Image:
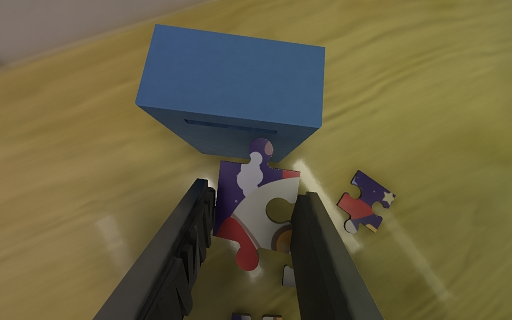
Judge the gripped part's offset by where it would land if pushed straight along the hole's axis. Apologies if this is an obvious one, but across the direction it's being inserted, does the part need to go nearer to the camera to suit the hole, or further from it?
nearer

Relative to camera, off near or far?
Far

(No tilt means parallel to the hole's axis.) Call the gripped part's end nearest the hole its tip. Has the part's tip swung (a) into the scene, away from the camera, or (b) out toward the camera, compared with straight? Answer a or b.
b

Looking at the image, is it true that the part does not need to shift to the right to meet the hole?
Yes
